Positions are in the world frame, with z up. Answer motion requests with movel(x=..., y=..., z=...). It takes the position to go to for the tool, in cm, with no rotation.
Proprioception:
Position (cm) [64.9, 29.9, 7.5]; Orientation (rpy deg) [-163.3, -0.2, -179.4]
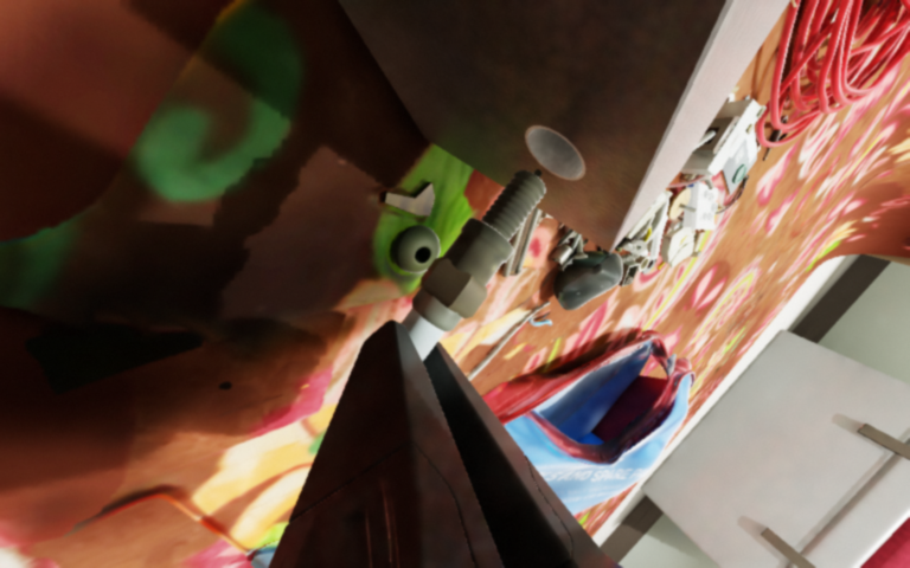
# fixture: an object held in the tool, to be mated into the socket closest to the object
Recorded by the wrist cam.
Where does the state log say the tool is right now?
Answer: [64.9, 29.9, 7.5]
